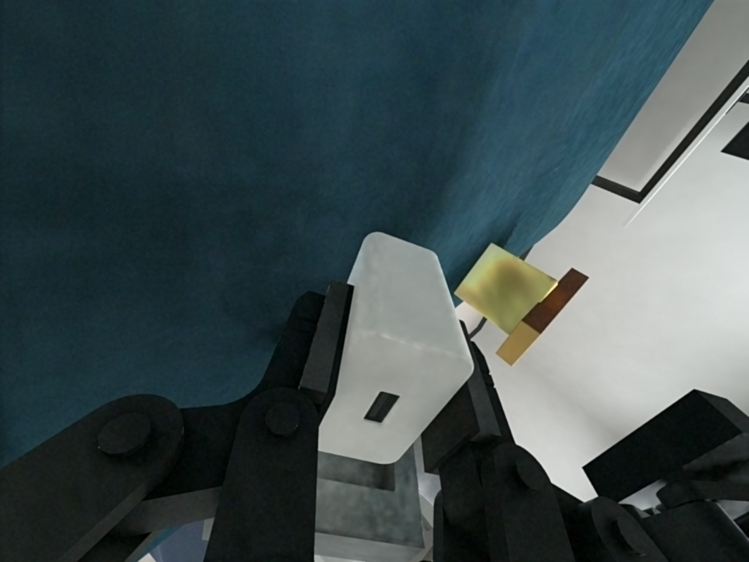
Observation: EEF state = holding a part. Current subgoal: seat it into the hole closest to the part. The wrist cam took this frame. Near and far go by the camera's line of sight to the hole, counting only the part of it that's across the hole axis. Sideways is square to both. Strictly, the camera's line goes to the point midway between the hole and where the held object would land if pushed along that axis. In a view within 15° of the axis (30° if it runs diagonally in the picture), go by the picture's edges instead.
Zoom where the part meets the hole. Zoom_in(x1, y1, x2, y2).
zoom_in(120, 112, 570, 562)
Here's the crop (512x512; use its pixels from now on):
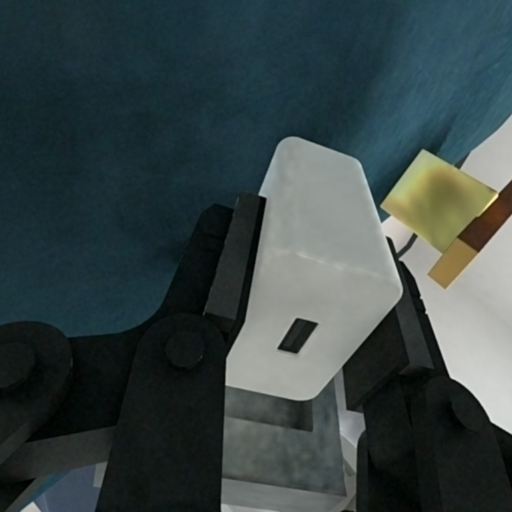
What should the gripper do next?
Move the part 4.9 mm to the right and 5.5 mm further from the camera. Then guide it straight in.
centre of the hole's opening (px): (268, 340)
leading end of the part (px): (267, 312)
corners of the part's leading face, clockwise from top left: (241, 248), (303, 266), (305, 403), (212, 383)
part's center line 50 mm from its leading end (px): (333, 191)
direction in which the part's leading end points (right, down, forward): [-0.35, 0.78, 0.52]
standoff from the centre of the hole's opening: 19.2 mm
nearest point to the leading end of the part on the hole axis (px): (286, 308)
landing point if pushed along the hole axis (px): (250, 345)
